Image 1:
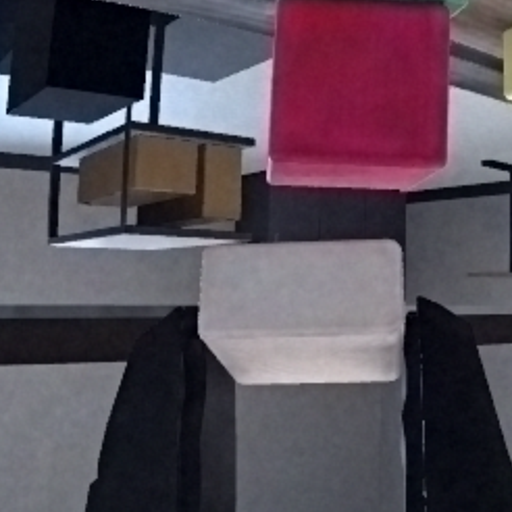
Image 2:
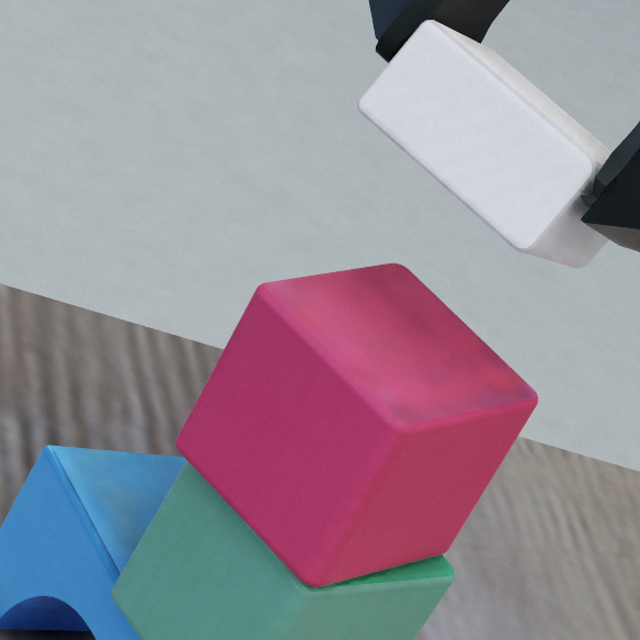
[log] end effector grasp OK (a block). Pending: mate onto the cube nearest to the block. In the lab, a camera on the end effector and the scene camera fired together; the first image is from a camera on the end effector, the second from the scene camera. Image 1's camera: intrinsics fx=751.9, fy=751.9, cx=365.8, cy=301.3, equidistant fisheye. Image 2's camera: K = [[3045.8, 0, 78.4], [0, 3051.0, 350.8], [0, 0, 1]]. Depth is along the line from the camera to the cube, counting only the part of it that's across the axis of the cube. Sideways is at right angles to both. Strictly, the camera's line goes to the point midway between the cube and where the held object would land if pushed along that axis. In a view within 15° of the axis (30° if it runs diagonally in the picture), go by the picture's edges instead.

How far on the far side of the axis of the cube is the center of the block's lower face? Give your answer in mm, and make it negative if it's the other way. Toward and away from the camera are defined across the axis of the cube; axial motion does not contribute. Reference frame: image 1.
-8.4

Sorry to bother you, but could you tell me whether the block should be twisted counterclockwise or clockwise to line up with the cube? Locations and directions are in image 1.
Clockwise

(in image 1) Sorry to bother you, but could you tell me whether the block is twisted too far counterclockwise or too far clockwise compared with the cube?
Counterclockwise

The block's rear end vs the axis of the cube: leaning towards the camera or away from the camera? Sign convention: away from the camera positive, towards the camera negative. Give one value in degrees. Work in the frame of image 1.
-21.0

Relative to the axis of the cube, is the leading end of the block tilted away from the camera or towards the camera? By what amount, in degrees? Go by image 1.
21.0° away
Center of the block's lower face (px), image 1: x=309, y=275
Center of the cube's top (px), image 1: x=349, y=177
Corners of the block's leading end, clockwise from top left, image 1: x=201, y=243, x=400, y=236, x=399, y=302, x=237, y=307
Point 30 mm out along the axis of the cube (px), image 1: x=346, y=343
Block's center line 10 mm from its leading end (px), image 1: x=309, y=332
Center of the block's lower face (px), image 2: x=467, y=192
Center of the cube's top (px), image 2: x=404, y=338
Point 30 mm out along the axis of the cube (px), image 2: x=513, y=159
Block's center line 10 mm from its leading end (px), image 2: x=517, y=133
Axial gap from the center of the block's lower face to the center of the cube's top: 18.0 mm
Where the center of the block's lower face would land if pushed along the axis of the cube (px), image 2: x=405, y=296
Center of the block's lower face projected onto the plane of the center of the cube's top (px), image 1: x=312, y=169
